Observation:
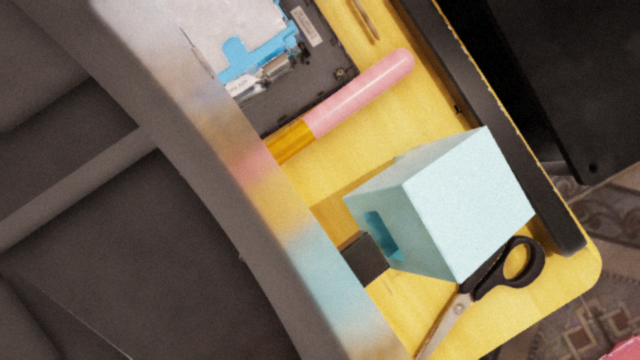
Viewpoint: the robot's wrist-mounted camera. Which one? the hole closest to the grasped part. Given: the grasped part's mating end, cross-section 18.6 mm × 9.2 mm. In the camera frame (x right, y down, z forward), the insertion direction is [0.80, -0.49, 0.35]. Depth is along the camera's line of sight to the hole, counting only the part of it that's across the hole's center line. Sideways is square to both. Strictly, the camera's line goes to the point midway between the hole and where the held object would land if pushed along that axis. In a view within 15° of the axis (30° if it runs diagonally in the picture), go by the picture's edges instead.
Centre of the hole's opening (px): [382, 235]
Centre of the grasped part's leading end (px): [375, 247]
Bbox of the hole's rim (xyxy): [361, 210, 406, 261]
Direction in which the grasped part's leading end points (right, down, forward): [0.81, -0.56, 0.18]
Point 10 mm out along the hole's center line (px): [364, 249]
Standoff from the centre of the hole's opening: 3.8 mm
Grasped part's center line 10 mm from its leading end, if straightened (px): [357, 260]
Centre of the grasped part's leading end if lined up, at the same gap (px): [375, 240]
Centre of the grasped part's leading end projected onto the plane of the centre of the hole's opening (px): [382, 242]
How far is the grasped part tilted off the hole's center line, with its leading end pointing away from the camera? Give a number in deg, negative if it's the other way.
-11
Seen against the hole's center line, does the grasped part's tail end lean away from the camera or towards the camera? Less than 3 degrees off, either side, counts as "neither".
Away
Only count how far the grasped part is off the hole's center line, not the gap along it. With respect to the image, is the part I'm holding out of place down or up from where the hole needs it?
down
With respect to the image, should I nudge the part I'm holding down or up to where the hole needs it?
up
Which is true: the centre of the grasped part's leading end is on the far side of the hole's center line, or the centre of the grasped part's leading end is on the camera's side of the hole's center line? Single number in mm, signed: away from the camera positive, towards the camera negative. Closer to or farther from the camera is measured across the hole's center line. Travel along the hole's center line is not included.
4.6
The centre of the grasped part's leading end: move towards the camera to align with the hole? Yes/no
Yes
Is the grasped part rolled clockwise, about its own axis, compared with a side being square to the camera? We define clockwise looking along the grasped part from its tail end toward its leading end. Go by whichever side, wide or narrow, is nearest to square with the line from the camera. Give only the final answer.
Yes
